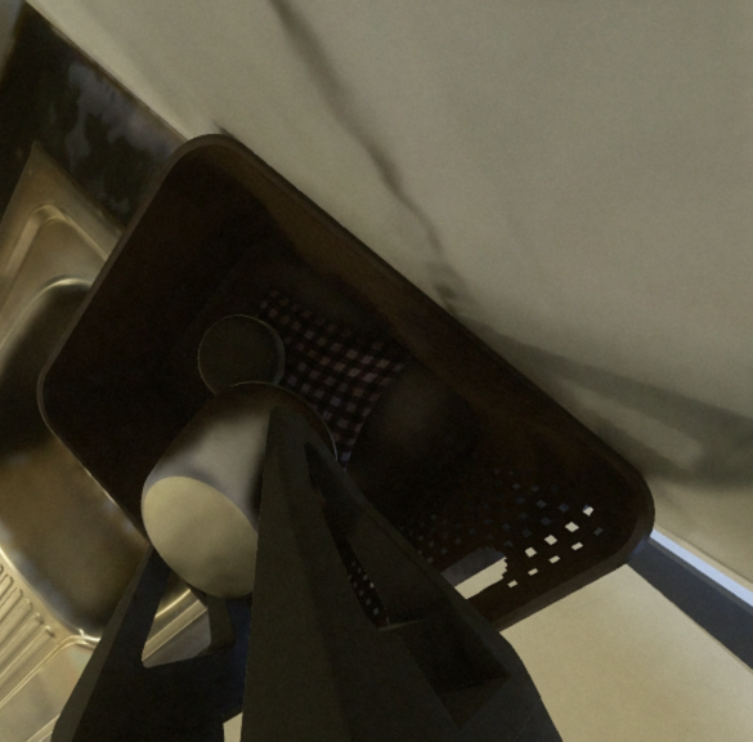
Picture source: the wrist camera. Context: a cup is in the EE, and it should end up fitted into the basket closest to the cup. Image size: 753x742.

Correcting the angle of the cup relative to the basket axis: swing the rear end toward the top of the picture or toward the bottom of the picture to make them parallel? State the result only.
up

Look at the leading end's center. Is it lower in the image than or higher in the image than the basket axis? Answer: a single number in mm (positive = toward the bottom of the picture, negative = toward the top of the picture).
+0.8
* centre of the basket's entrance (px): [262, 441]
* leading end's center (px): [264, 448]
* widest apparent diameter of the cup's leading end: 145 px
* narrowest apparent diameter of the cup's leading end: 115 px
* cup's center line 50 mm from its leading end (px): [203, 532]
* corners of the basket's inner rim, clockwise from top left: [199, 119], [680, 520], [315, 713], [36, 398]
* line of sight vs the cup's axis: 38°
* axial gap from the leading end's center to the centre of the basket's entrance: 6.0 mm
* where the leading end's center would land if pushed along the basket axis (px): [267, 443]
